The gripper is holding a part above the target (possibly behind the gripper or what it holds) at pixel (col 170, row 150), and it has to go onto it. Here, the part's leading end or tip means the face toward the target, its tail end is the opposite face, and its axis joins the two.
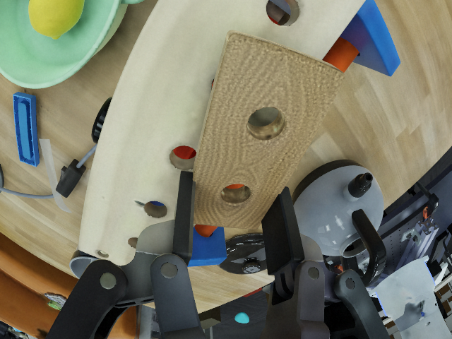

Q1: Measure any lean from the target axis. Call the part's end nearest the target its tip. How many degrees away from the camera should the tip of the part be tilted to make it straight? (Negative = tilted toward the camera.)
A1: 7°
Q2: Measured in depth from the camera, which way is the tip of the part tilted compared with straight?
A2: Toward the camera
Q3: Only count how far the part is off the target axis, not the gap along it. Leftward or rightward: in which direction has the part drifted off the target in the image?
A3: Rightward
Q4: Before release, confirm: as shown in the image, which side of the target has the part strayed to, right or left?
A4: Right
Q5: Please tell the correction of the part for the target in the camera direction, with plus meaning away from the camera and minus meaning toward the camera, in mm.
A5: +7.0 mm
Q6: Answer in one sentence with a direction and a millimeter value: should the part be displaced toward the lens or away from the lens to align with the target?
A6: It should be displaced 7.0 mm away from the lens.
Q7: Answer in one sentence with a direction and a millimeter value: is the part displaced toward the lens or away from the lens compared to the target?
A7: It is displaced 7.0 mm toward the lens.
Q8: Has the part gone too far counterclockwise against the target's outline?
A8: Yes
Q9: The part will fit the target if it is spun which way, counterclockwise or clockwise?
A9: clockwise
